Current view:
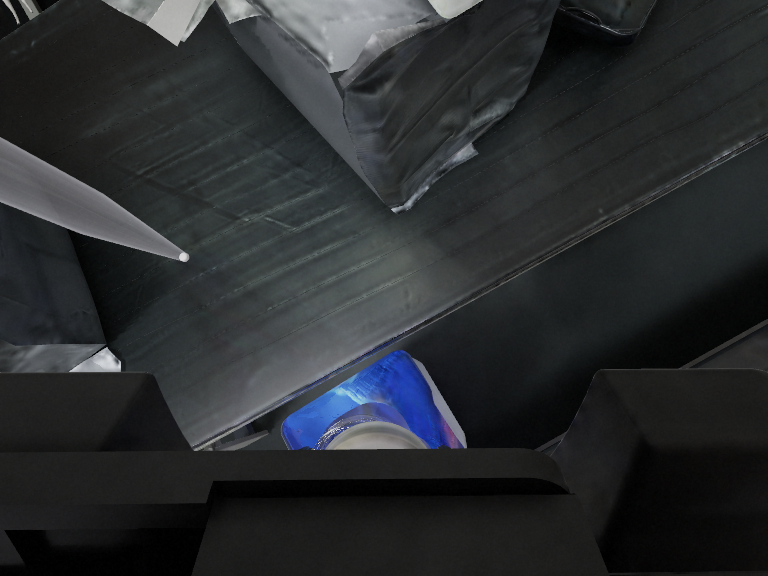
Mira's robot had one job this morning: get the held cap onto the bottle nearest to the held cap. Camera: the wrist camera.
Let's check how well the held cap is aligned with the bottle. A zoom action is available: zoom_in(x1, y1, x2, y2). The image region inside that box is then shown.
zoom_in(250, 256, 570, 576)
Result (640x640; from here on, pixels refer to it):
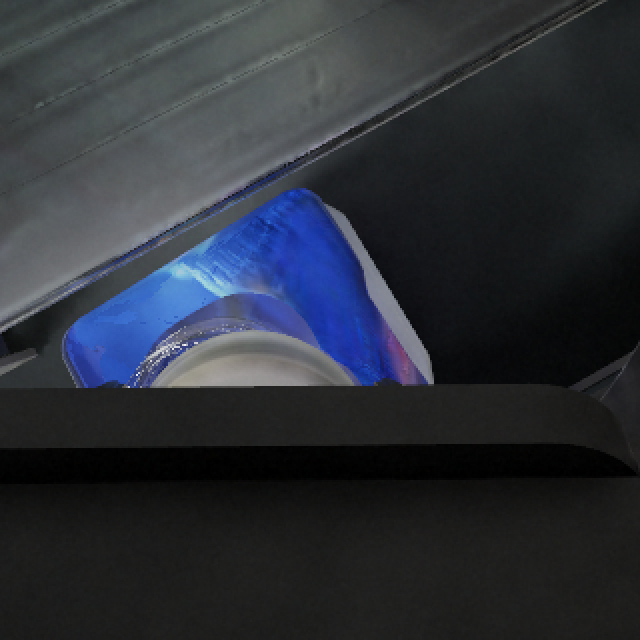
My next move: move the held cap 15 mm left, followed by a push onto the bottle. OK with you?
Not yet. Tilt the held cap's back end 9 deg left, pivoting on its leading end. Then make that move, and push it straight on.
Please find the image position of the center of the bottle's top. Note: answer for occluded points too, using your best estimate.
(196, 427)
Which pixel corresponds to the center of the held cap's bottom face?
(252, 458)
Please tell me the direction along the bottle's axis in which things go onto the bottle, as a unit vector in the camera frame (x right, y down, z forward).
[0.13, 0.17, 0.98]
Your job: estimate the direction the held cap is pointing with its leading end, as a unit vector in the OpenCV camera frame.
[-0.02, 0.14, 0.99]
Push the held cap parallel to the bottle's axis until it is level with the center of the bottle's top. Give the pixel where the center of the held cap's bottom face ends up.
(275, 426)
